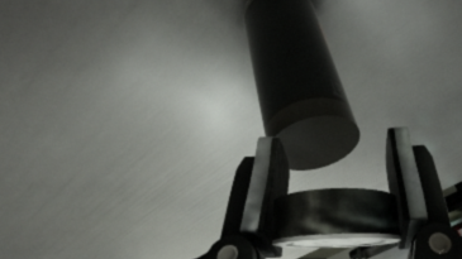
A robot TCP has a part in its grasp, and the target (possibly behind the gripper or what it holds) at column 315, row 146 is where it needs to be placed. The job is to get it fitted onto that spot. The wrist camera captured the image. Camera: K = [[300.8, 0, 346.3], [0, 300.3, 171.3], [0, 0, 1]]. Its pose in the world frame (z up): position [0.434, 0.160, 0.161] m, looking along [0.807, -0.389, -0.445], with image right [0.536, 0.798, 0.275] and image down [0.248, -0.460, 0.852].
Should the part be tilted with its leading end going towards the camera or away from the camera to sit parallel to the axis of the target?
away
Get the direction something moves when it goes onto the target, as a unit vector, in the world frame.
[0.00, 0.00, -1.00]
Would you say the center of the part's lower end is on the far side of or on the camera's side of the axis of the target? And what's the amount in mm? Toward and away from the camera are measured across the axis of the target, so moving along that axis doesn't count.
18.5 mm to the camera's side
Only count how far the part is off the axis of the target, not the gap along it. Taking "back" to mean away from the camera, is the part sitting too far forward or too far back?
too far forward
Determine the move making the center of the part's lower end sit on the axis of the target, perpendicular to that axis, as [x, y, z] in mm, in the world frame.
[15.2, -10.6, 0.0]
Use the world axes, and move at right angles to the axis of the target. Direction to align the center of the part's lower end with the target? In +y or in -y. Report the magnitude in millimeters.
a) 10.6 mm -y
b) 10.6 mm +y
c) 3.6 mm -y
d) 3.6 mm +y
a
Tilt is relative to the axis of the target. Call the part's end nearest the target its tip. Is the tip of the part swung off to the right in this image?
Yes.
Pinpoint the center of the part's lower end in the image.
(336, 203)
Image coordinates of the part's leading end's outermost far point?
(340, 213)
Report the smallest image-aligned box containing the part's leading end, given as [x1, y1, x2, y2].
[273, 188, 398, 213]
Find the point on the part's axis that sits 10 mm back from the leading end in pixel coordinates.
(336, 234)
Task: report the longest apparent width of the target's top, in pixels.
93
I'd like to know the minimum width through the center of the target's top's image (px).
51
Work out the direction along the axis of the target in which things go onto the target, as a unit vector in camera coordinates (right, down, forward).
[-0.27, -0.85, 0.44]
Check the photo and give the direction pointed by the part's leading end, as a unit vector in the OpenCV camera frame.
[-0.04, -0.95, 0.30]
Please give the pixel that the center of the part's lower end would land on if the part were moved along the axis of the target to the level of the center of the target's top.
(312, 120)
